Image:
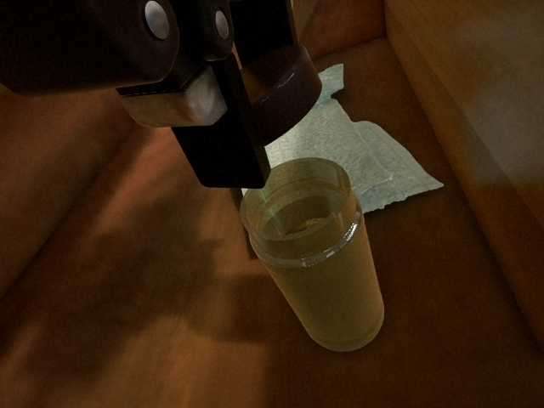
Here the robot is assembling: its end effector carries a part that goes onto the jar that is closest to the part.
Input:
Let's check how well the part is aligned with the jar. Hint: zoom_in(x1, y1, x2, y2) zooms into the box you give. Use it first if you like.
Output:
zoom_in(180, 80, 430, 330)
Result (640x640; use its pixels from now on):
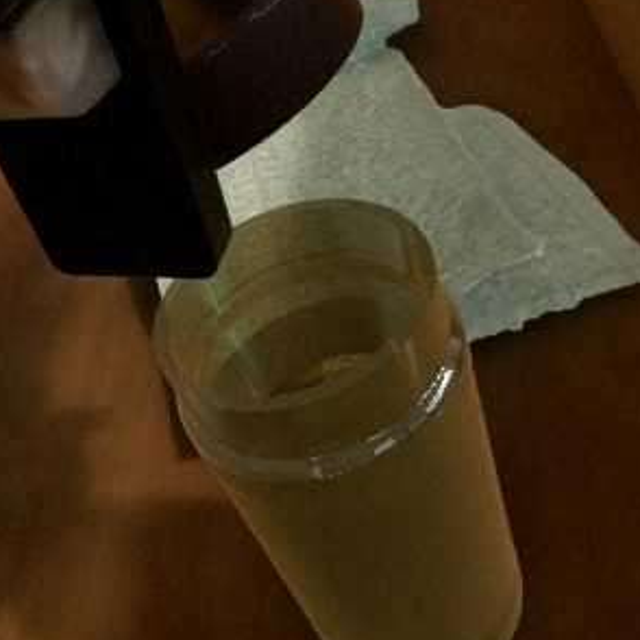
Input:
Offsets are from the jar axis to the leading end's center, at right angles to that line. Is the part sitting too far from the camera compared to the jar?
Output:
Yes
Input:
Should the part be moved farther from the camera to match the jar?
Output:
No
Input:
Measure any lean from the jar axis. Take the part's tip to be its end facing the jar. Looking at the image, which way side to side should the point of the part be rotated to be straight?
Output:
Left
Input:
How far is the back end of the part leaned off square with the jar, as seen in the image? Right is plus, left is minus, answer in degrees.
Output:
-10°
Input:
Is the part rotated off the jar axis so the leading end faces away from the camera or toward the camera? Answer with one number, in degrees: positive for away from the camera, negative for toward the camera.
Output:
-5
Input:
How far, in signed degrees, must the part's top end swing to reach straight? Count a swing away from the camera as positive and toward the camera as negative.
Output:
-5°
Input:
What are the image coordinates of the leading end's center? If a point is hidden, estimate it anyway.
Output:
[210, 92]
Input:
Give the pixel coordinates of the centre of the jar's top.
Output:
[286, 291]
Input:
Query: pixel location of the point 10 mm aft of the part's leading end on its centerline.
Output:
[169, 27]
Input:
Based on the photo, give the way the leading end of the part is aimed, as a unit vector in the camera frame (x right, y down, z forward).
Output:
[0.50, 0.66, 0.56]
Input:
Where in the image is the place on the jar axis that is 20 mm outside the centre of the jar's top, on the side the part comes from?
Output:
[236, 168]
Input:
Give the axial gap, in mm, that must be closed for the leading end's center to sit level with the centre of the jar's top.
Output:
20.5 mm
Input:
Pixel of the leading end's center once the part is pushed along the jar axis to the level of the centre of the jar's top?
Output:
[259, 212]
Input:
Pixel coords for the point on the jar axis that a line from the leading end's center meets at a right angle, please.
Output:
[235, 164]
